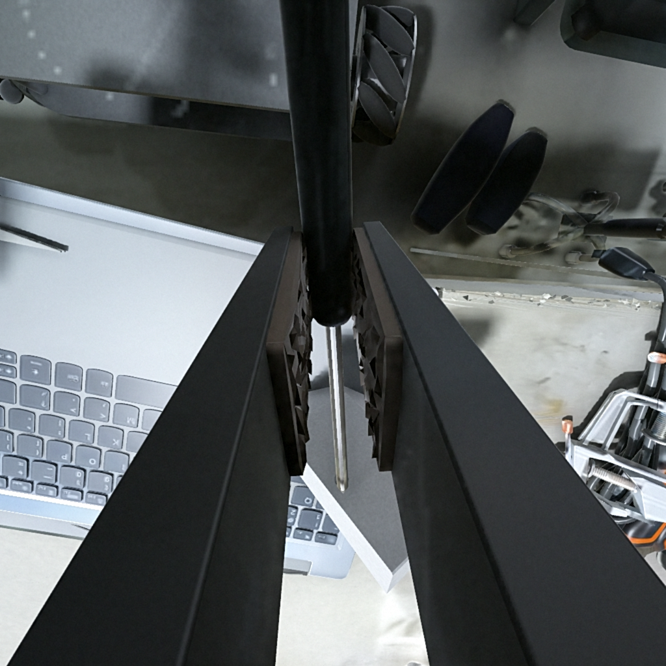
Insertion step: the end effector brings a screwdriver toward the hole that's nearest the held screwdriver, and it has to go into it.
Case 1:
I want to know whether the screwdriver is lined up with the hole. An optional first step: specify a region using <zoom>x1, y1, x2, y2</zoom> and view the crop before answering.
<zoom>290, 440, 410, 560</zoom>
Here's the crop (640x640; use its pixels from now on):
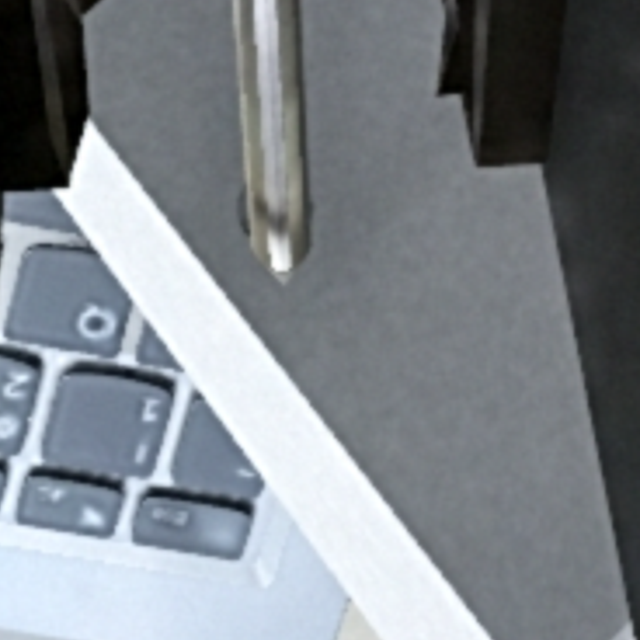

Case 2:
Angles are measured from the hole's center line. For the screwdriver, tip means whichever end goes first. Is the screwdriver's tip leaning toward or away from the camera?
It's leaning toward the camera.

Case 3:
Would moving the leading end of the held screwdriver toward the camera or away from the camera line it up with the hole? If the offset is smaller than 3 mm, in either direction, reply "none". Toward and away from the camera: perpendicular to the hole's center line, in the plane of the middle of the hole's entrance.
Away

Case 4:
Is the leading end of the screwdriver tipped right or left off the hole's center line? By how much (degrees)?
5 degrees right

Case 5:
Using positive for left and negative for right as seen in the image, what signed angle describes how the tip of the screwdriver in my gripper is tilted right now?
-5°
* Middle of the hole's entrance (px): [275, 212]
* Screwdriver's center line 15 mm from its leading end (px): [275, 142]
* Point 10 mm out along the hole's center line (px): [281, 134]
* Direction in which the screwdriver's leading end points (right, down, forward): [0.05, 0.86, 0.50]

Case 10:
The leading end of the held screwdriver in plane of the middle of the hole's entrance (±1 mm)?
No
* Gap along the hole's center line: 4.1 mm
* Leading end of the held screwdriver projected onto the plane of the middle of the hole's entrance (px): [281, 316]
